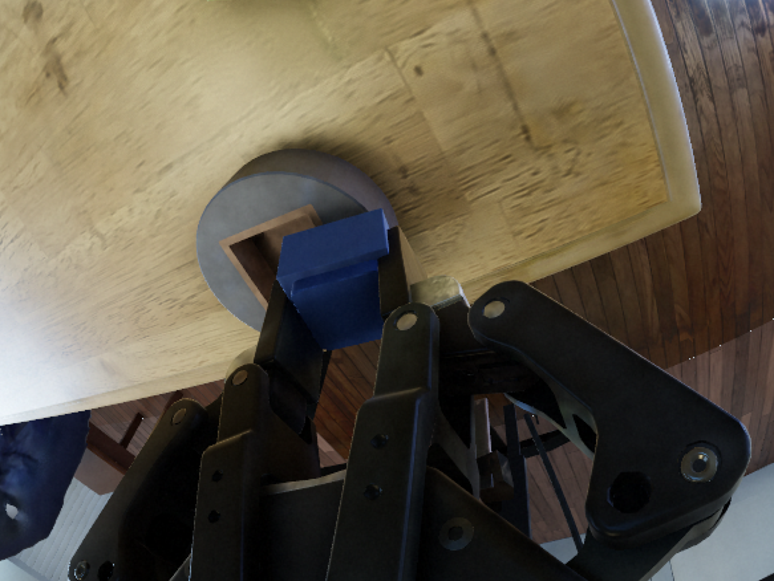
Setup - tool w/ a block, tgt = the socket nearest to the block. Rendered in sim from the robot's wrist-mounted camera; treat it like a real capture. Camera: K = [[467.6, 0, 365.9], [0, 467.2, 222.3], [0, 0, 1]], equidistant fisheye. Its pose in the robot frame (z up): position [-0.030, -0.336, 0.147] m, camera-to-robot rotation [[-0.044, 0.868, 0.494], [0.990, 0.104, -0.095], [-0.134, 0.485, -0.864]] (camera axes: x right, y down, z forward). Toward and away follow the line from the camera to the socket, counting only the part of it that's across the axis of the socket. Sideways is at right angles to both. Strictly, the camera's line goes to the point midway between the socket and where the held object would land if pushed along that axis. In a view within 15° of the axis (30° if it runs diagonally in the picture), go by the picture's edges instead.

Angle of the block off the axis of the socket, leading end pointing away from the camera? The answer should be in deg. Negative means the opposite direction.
-2
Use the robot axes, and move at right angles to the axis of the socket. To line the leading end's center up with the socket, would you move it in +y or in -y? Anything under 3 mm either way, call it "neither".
-y
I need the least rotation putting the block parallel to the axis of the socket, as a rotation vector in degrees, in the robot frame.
[10, -5, 0]
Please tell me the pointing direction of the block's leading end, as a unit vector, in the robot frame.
[-0.09, -0.18, -0.98]
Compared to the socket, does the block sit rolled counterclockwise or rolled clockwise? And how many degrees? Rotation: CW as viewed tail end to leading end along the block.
Clockwise, 9°
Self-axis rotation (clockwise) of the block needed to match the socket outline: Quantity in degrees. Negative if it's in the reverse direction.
-9
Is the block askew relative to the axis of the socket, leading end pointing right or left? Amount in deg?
Left, 12°
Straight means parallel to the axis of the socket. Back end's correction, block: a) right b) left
b
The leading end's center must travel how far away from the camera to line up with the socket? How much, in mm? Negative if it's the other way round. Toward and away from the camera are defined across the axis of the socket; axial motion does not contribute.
+15.9
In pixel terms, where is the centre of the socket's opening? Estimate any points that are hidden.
[290, 269]
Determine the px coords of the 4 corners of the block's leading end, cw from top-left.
[282, 236], [381, 207], [409, 282], [320, 305]
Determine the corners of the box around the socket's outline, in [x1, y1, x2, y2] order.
[228, 213, 354, 315]
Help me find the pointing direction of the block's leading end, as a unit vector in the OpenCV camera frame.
[-0.04, -0.57, 0.82]
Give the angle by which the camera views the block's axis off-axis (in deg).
40°
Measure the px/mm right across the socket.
2.9
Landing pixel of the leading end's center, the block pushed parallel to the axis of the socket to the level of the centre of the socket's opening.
[350, 252]
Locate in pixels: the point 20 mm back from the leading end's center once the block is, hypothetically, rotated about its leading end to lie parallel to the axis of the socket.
[336, 299]
